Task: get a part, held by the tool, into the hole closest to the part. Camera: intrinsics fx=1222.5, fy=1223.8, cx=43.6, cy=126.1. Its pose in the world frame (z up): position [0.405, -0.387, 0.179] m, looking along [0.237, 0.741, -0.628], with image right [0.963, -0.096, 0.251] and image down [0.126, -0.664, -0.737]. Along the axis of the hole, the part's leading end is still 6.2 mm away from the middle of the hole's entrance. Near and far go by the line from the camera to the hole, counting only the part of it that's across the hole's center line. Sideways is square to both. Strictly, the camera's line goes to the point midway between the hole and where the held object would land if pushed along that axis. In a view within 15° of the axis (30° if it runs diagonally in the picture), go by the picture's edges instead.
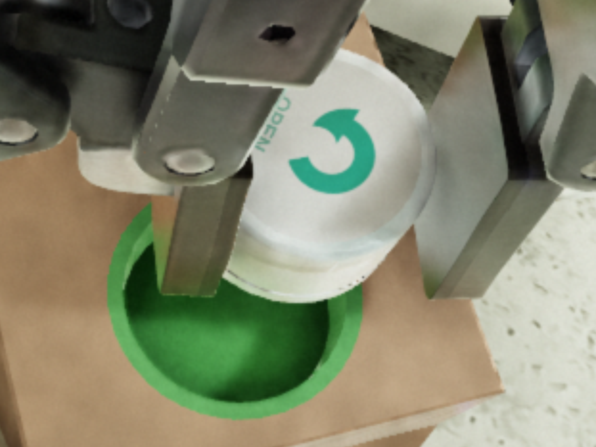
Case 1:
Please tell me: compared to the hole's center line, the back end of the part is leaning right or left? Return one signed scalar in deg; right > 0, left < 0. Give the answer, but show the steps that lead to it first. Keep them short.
Leading end at [289, 200]
20 mm back along its center line: [314, 154]
If it were straight, that would be at [312, 154]
The difference has a component of 2.3 px right
At about 7.9 px/mm, that's 2.3 / 7.9 = 0.3 mm
Its back end leans asin(0.3 / 20) = 1° that way, so its leading end points left
So: 1

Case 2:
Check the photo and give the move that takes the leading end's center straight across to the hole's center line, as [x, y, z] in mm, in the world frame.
[-7.1, -9.8, -7.9]

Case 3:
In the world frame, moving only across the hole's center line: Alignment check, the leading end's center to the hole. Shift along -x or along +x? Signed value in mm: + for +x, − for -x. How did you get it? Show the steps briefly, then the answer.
Move right ≈ -1.2 mm, along [0.85, -0.52, 0.03]
Move farther from the camera ≈ -14.4 mm, along [0.42, 0.72, 0.55]
x: -1.2 × 0.85 + -14.4 × 0.42 = -7.1 mm
So: -7.1

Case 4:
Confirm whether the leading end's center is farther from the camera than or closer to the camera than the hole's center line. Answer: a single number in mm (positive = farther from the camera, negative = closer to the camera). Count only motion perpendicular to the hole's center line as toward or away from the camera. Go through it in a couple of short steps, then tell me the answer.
Leading end at [289, 200], hole at [234, 293]
Gap along the axis ≈ 6.2 mm
Pushed straight in, it lands at [282, 212]
Its miss has a component of 93.5 px farther from the camera
Scale that way ≈ 6.49 px/mm
Offset = 93.5 / 6.49 = 14.4 mm
So: 14.4

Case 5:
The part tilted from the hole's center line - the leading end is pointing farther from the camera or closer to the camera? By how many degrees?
closer, 1°

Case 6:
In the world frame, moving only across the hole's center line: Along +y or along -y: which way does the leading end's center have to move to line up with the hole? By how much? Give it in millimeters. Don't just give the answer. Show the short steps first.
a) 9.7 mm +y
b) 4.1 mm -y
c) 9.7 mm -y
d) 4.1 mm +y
Move right ≈ -1.2 mm, along [0.85, -0.52, 0.03]
Move farther from the camera ≈ -14.4 mm, along [0.42, 0.72, 0.55]
y: -1.2 × -0.52 + -14.4 × 0.72 = -9.7 mm
So: c

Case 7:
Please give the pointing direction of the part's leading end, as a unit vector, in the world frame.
[0.29, 0.45, -0.84]
